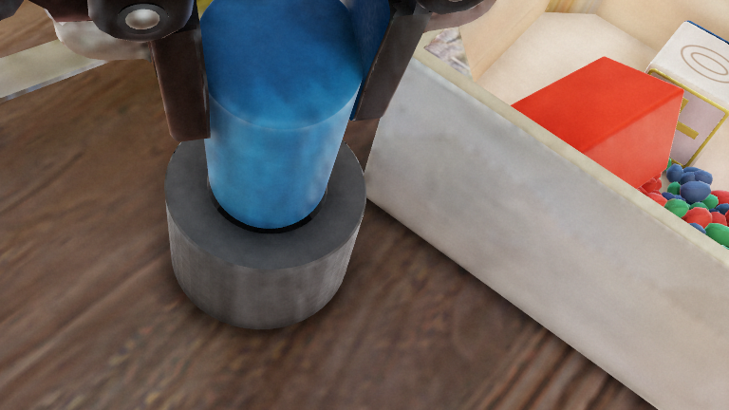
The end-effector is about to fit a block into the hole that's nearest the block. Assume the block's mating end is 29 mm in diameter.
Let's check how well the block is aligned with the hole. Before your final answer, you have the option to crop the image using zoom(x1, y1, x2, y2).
zoom(30, 0, 420, 390)
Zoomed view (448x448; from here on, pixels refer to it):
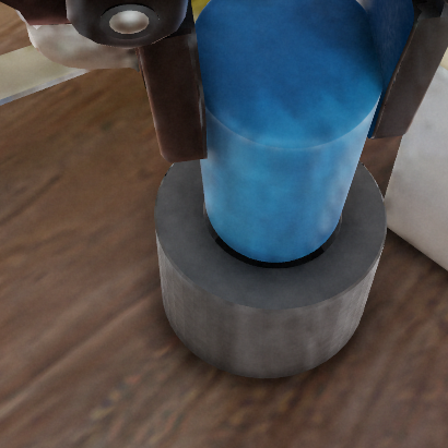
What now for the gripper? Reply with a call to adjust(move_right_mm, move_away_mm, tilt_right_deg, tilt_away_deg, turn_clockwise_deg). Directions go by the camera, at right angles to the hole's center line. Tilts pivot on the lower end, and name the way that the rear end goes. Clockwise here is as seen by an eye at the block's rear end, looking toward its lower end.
adjust(0.1, 0.3, 0, 16, 0)
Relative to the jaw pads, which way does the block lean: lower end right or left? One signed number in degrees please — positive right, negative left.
1
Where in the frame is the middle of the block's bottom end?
x=274, y=198
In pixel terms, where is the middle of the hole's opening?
x=273, y=209
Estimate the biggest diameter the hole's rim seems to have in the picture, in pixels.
139 px
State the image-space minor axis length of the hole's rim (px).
112 px
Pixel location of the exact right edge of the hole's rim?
x=342, y=217
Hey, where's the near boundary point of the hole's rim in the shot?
x=267, y=268
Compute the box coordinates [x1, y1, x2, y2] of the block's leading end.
[205, 135, 341, 263]
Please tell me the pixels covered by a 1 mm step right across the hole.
4.6
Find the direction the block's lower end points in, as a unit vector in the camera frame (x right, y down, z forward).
[-0.16, 0.31, 0.94]
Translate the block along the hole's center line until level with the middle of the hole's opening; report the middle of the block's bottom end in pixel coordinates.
x=273, y=210
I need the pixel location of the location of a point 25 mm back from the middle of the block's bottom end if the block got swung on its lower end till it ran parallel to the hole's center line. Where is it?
x=282, y=120
